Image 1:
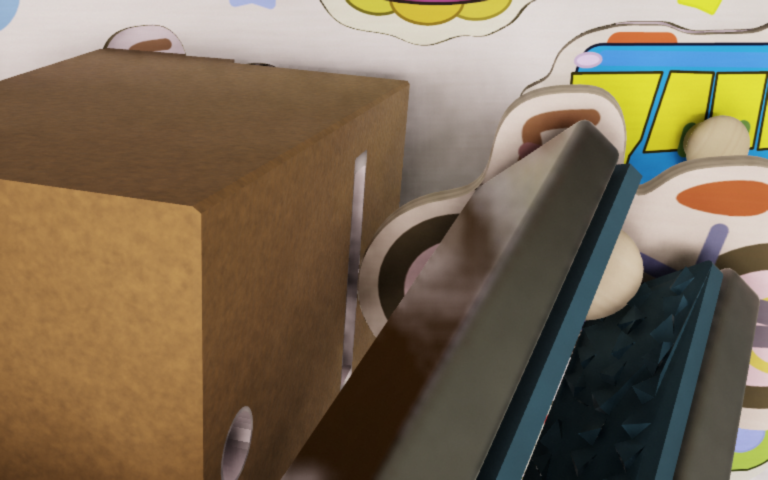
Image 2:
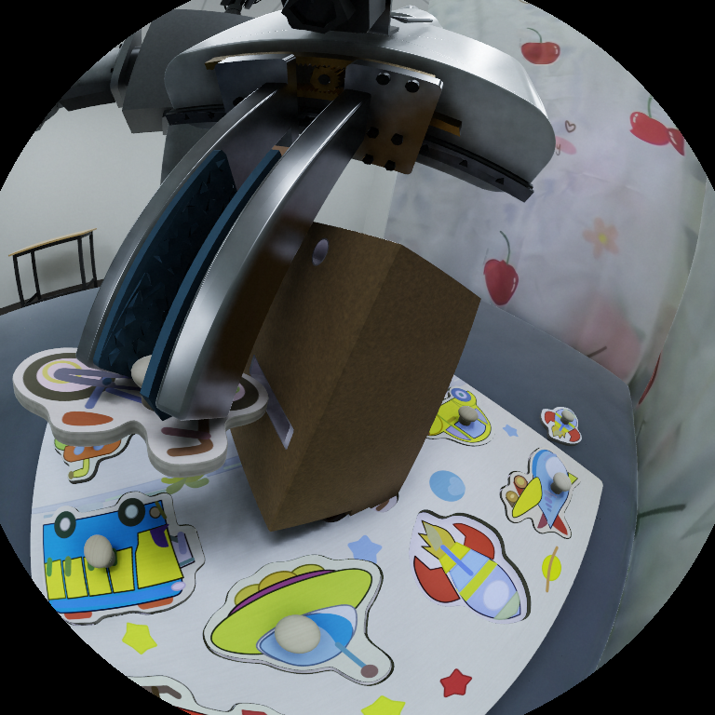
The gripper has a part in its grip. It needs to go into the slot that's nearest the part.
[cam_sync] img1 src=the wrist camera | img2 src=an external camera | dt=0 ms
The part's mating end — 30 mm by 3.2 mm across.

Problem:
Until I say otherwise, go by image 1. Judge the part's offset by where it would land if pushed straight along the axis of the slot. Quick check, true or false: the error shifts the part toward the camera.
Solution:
True
